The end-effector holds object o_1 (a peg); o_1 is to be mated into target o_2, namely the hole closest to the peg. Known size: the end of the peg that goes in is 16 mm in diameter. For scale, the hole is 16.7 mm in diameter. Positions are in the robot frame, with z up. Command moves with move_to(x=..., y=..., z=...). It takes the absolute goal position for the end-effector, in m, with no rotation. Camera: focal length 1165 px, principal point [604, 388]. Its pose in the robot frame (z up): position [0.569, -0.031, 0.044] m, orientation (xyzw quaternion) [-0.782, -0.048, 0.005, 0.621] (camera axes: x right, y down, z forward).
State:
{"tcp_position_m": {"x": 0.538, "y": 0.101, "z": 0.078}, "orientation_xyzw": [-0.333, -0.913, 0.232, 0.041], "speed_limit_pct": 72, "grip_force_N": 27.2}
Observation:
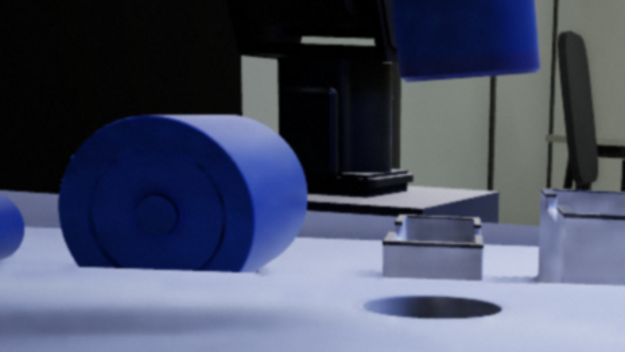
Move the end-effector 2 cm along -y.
move_to(x=0.538, y=0.081, z=0.078)
